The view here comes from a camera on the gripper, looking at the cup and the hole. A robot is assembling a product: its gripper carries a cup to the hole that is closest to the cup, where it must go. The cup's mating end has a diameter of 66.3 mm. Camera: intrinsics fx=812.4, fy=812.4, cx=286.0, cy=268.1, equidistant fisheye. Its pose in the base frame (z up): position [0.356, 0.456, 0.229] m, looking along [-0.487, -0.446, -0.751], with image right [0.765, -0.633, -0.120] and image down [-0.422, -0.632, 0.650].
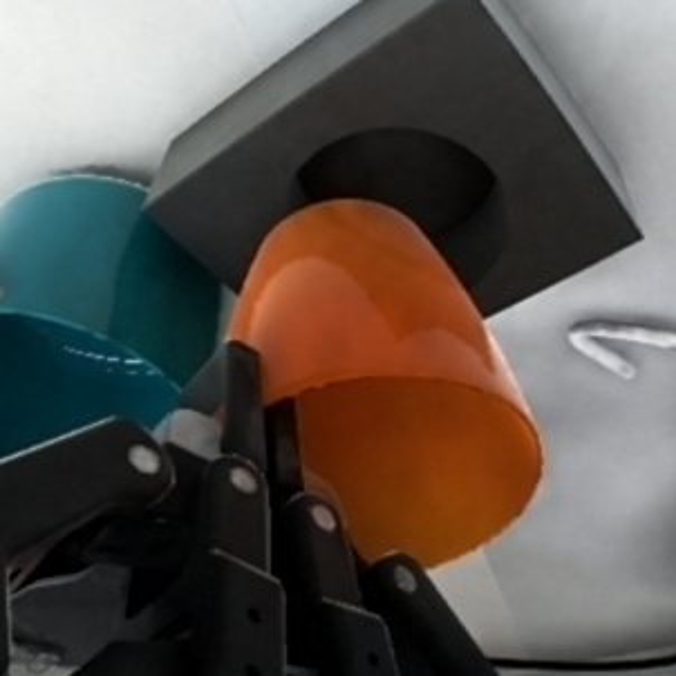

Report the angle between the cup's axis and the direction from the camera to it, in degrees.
39°

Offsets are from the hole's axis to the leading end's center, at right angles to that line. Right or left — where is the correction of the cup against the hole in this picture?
Right

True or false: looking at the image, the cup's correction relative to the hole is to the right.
True

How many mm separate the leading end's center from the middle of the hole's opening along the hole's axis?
11.7 mm

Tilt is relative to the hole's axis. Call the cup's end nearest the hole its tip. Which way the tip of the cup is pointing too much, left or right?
It points too much to the left.

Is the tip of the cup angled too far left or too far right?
Too far left

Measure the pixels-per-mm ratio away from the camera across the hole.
2.7

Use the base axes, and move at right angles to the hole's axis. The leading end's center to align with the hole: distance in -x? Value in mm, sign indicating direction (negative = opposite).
-16.6

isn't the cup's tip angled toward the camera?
no

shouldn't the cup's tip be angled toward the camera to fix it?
yes

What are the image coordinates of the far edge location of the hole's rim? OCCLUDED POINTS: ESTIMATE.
[387, 309]

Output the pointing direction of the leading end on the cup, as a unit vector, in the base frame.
[-0.14, 0.06, -0.99]

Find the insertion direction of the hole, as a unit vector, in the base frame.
[0.00, 0.00, -1.00]

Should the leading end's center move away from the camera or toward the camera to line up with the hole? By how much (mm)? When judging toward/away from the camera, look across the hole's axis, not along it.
toward, 8.8 mm

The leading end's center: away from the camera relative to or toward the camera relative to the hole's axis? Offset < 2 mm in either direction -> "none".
away

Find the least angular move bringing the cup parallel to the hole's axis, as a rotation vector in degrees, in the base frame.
[-4, -8, 0]

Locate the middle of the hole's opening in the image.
[395, 226]

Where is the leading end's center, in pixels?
[343, 271]

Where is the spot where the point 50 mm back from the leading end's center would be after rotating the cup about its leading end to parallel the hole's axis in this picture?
[328, 405]

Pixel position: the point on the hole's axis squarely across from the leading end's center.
[394, 251]
